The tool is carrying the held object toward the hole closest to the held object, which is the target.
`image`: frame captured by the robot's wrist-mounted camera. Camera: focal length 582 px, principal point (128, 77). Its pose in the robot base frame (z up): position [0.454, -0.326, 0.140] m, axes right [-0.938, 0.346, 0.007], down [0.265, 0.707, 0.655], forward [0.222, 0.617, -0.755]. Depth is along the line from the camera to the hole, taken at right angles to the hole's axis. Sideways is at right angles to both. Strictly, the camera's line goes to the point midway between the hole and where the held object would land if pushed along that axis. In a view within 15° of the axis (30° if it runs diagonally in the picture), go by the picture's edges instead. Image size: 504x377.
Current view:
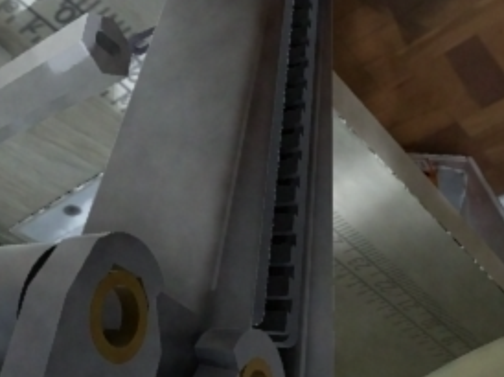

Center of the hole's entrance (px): (108, 44)
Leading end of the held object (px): (130, 50)
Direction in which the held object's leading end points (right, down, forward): [-0.78, 0.40, 0.49]
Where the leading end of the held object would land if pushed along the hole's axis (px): (116, 57)
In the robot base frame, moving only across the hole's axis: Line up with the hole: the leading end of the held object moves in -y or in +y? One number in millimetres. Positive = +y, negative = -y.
-3
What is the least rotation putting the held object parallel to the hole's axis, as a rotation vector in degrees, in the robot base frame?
[-1, 6, 4]
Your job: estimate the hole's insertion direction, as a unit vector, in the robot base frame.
[0.90, 0.37, -0.21]
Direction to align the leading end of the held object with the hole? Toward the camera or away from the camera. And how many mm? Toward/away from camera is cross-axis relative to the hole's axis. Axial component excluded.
0 mm
